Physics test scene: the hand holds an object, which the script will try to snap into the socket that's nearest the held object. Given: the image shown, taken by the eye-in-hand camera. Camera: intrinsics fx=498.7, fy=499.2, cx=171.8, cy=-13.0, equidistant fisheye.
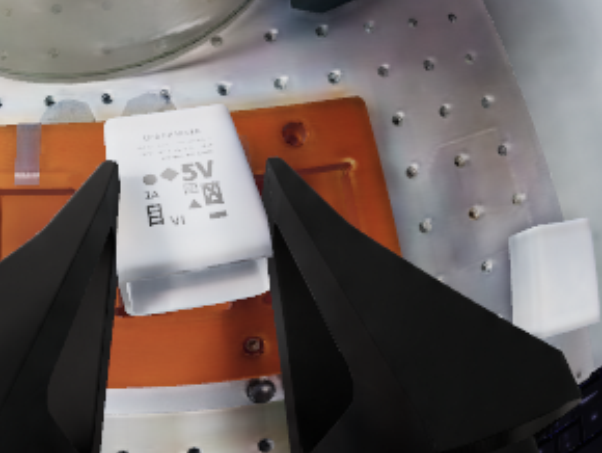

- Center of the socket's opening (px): (167, 247)
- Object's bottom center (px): (182, 228)
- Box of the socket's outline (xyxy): [108, 178, 232, 318]
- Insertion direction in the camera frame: [0.02, 0.61, 0.79]
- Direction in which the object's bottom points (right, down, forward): [0.02, 0.84, 0.55]
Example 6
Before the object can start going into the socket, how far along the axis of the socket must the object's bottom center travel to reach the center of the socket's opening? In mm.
Hard to tell from nearly end-on: roughly 37 to 55 mm. A look from the side would settle it.
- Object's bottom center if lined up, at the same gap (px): (163, 227)
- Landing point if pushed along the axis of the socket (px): (182, 248)
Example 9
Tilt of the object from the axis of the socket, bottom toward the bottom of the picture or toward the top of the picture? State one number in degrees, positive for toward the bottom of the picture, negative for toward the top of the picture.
19
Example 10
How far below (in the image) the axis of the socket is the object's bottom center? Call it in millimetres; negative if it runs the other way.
0
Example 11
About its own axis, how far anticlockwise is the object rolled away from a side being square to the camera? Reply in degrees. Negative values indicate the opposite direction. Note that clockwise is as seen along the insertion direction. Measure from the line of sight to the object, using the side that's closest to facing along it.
10
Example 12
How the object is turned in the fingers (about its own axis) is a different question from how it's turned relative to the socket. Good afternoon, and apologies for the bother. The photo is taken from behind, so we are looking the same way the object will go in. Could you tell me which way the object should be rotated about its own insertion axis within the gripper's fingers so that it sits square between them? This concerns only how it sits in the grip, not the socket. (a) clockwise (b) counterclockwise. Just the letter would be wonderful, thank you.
a
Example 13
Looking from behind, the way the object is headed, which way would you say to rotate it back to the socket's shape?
Clockwise.
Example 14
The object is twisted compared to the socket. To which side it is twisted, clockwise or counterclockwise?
Counterclockwise
